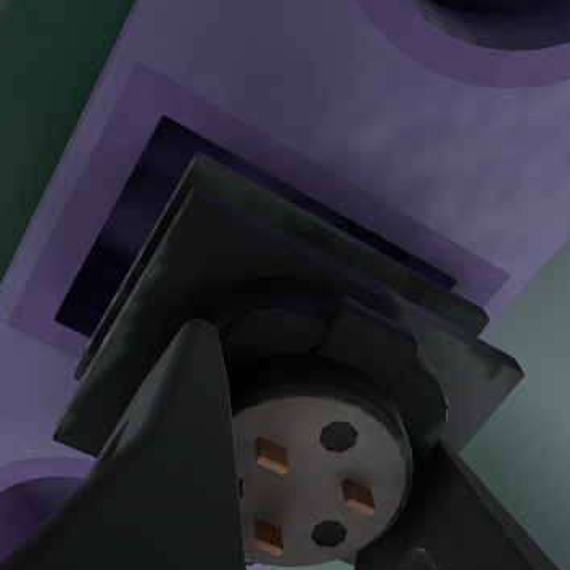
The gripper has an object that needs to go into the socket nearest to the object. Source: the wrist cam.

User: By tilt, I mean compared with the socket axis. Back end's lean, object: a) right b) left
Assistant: a
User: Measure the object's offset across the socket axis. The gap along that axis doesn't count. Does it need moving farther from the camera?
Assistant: No.
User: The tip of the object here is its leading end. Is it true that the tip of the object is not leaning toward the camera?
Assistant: Yes
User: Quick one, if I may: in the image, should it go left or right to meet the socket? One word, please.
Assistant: left
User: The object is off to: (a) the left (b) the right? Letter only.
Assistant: b
